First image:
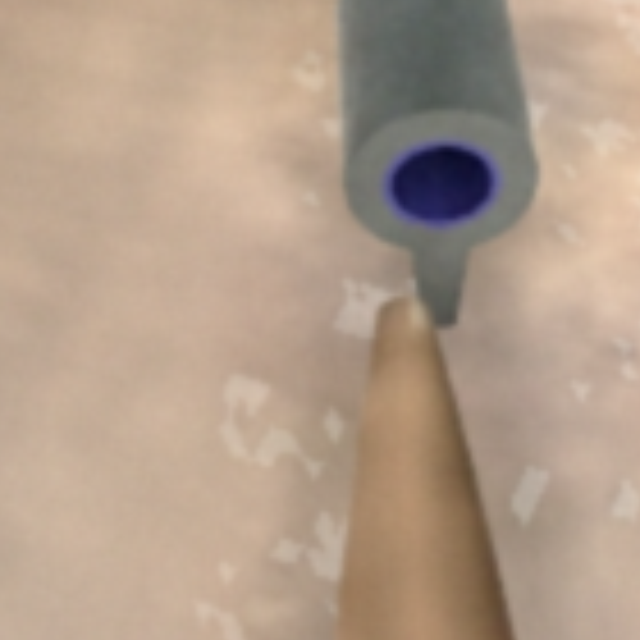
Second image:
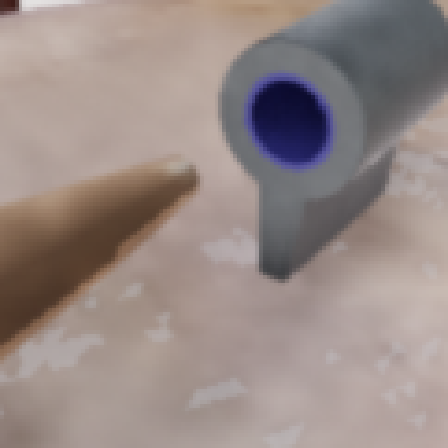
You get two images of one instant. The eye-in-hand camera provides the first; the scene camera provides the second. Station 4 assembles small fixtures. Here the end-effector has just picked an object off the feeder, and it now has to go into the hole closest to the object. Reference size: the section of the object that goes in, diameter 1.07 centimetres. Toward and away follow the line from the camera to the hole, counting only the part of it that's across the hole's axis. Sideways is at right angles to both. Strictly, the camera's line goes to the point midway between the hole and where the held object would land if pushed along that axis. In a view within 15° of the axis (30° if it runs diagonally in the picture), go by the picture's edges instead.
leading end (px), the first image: (403, 308)
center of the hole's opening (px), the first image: (442, 184)
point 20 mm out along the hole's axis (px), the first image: (455, 305)
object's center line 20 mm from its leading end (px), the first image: (411, 443)
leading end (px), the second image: (184, 174)
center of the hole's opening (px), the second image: (289, 122)
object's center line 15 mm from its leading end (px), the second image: (113, 214)
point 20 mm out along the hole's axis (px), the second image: (210, 174)
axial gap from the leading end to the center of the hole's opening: 17.2 mm
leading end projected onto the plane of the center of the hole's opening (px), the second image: (252, 131)
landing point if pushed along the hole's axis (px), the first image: (395, 205)

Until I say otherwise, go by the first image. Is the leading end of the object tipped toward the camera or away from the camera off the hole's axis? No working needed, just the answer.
away

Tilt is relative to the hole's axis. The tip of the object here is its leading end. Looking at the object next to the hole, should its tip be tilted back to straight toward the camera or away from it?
Its tip should be tilted back toward the camera.

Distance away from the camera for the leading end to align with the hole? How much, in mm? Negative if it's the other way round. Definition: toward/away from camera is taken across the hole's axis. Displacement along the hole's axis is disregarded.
-2.7

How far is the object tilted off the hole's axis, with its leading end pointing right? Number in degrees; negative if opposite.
1

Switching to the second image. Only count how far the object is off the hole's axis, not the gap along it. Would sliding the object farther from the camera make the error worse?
Yes

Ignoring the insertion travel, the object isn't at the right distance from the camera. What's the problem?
It's too far from the camera.
